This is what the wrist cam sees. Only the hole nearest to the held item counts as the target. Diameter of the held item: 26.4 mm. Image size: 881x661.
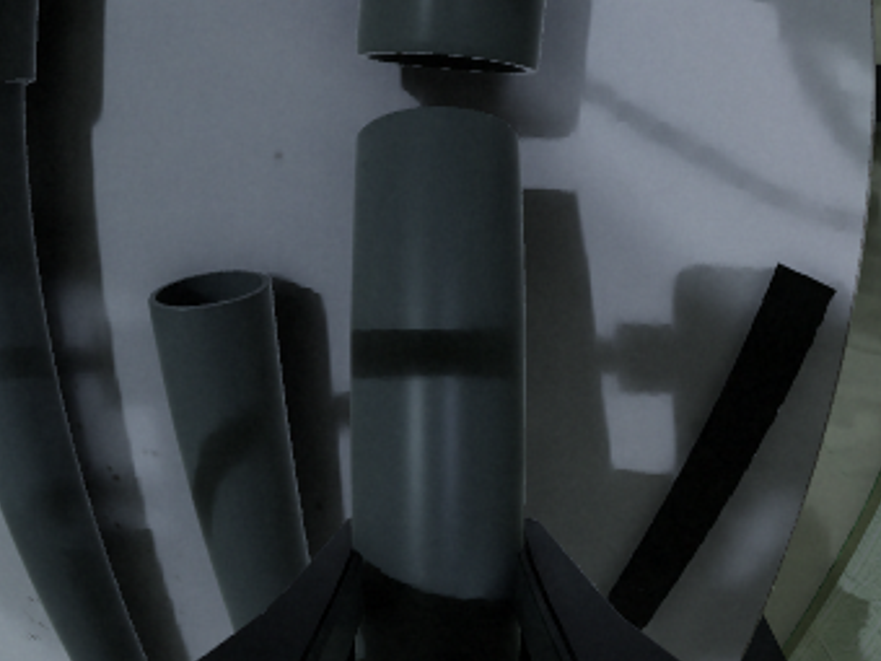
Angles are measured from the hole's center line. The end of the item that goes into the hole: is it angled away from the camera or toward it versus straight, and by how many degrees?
Away from the camera, 28°

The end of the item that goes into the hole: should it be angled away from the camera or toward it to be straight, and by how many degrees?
Toward the camera, 28°

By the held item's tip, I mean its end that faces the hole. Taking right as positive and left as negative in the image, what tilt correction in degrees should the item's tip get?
5°

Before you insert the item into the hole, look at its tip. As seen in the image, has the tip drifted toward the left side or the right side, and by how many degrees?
The left side, 5 degrees
